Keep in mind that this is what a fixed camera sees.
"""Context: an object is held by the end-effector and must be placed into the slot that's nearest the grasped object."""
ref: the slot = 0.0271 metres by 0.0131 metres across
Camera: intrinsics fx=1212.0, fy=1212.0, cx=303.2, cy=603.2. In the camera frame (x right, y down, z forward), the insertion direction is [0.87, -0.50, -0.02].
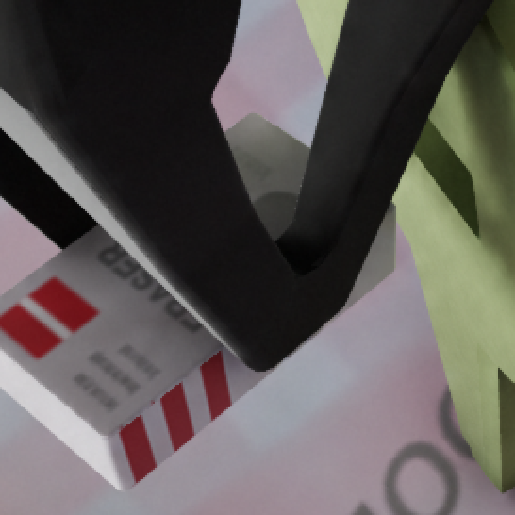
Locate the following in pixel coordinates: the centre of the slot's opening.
(421, 137)
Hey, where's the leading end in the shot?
(326, 188)
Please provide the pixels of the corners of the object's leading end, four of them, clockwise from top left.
(252, 107), (399, 202), (399, 269), (261, 176)
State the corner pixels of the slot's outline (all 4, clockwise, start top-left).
(361, 30), (472, 175), (480, 242), (377, 104)
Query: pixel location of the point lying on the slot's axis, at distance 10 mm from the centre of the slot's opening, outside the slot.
(352, 177)
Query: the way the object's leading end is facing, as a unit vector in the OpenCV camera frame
[0.71, -0.65, 0.29]
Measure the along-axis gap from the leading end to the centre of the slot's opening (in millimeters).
13.7 mm
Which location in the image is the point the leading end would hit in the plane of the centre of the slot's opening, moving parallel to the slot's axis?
(420, 132)
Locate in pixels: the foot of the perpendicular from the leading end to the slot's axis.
(327, 192)
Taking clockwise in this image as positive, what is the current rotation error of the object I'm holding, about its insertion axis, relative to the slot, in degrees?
-2°
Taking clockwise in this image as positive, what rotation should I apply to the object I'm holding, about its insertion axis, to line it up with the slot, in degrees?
+2°
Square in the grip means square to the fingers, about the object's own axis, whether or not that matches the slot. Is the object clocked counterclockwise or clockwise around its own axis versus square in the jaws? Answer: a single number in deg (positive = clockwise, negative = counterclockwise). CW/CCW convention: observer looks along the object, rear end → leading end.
-1
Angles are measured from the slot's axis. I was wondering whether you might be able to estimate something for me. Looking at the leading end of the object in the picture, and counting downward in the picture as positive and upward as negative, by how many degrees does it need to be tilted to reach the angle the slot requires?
+6°
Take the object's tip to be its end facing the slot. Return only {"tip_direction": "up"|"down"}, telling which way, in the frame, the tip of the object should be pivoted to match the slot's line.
{"tip_direction": "down"}
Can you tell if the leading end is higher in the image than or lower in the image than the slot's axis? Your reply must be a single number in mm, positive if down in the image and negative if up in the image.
-0.5
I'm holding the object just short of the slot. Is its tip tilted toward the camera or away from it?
Away from the camera.
